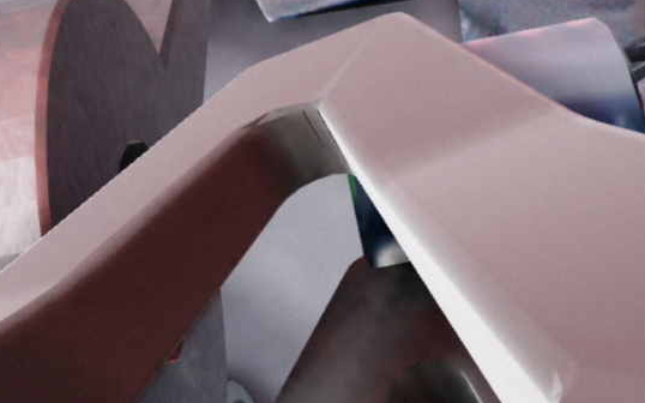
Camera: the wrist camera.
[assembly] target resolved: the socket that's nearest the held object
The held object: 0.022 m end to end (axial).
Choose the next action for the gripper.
Tilt the held object's rear end 5° toward the viewer, pivoting on its leading end. Shift the held object 3 mm toward the bottom of the picture and 8 mm away from the viewer. Then push it straight in.
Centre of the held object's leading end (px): [346, 169]
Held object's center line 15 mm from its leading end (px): [531, 131]
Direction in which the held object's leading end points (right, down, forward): [-0.98, 0.20, -0.03]
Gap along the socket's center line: 18 mm
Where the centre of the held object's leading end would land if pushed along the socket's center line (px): [122, 214]
